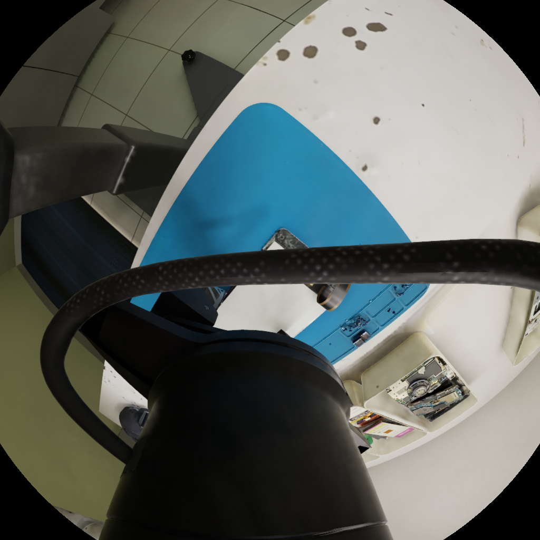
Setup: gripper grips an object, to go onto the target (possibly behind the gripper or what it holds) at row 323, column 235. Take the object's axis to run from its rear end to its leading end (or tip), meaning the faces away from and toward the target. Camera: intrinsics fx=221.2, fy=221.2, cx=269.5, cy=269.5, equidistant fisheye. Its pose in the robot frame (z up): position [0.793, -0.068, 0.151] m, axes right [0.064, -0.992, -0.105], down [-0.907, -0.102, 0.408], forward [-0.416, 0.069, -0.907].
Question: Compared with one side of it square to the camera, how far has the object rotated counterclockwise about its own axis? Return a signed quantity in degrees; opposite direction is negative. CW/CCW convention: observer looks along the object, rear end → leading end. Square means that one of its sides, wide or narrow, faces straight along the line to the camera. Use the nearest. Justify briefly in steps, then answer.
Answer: Across its leading end, its midline runs from (230, 287) to (298, 333)
Square to the camera, that would run from (224, 303) to (307, 319)
So it's rolled about 29° clockwise
So: -29
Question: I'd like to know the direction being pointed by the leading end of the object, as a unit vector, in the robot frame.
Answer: [0.00, 0.01, -1.00]
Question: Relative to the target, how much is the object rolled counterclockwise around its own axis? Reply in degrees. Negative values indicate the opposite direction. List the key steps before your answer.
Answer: Across its leading end, its midline runs from (230, 287) to (298, 333)
Matched to the target, that would run from (231, 285) to (296, 334)
So it's rolled about 3° counterclockwise
So: 3
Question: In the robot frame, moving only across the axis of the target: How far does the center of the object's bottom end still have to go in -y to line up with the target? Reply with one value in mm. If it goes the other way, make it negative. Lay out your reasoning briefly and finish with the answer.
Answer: Move right ≈ -21.9 mm, along [-0.22, -0.98, 0.00]
Move away from the camera ≈ 22.5 mm, along [-0.98, 0.22, 0.00]
y: -21.9 × -0.98 + 22.5 × 0.22 = 26.4 mm
So: -26.4
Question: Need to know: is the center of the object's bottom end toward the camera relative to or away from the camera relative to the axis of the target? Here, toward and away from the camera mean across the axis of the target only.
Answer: Toward
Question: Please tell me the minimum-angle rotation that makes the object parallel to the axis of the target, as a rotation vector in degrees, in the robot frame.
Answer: [-1, 0, 0]
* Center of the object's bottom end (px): (265, 312)
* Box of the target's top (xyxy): [111, 91, 438, 417]
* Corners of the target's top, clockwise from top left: (258, 91), (438, 281), (233, 417), (111, 335)
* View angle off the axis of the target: 41 degrees
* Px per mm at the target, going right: 1.1
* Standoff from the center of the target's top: 1.0 mm
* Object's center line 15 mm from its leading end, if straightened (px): (263, 323)
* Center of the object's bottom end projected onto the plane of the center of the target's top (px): (266, 311)
